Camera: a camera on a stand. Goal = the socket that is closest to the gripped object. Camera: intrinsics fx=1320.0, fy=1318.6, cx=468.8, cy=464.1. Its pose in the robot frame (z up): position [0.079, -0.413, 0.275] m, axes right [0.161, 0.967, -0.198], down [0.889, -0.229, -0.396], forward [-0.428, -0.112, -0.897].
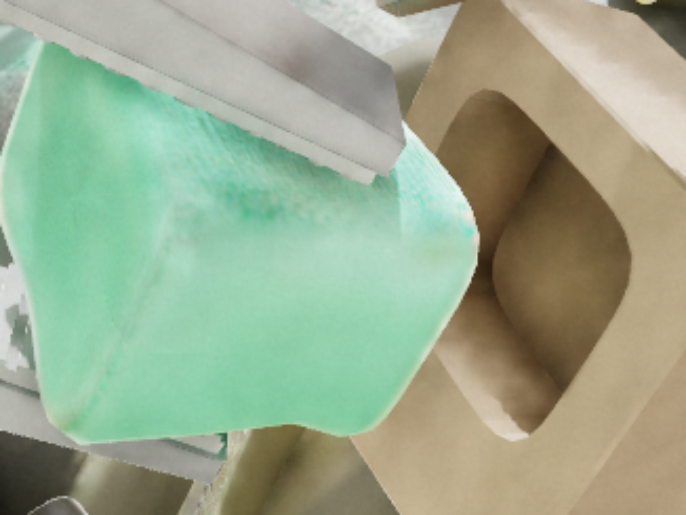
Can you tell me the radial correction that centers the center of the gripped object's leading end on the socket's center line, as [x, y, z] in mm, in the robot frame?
[1.5, 0.7, 0.2]
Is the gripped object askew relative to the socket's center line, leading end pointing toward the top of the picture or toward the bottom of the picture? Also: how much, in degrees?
down, 0.6 degrees
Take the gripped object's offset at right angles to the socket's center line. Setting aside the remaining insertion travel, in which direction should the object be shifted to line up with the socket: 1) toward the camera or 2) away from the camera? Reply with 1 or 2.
1
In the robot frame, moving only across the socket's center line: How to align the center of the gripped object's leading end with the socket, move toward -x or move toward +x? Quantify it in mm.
+x, 2 mm
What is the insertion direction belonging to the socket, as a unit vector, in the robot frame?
[-0.20, 0.65, -0.73]
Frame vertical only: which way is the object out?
Toward the top
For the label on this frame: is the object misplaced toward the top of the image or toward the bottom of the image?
Top
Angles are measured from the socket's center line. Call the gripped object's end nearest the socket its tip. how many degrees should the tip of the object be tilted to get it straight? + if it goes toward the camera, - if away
+4.8°
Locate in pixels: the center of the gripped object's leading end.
(340, 245)
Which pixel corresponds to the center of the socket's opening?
(498, 264)
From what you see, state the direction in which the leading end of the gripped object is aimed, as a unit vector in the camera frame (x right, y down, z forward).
[0.68, -0.05, 0.73]
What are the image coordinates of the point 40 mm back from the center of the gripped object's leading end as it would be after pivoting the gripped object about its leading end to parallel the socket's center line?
(72, 222)
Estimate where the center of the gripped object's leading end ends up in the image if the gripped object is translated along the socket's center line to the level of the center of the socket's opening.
(492, 257)
